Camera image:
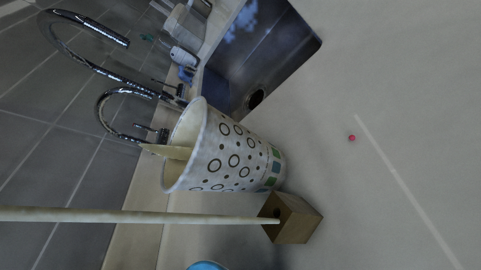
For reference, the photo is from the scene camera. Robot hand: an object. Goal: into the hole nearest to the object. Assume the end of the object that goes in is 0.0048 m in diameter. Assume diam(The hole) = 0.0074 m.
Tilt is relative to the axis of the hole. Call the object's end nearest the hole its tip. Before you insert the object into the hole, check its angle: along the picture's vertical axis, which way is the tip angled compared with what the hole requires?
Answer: Up

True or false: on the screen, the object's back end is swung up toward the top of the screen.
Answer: False

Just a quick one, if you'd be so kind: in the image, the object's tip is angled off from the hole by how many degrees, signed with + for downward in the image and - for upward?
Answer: -3°

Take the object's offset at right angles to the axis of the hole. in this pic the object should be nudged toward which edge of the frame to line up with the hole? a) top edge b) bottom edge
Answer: a

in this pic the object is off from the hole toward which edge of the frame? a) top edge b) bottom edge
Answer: b

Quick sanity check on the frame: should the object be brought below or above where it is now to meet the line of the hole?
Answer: Above

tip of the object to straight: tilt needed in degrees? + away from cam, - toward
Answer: +5°

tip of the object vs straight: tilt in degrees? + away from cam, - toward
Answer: -5°

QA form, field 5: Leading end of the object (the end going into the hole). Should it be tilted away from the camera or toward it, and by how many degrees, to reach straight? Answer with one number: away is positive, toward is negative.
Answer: 5°

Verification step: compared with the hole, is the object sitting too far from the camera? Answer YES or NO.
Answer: NO

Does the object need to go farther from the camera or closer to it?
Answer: Farther from the camera, by 4.9 mm.
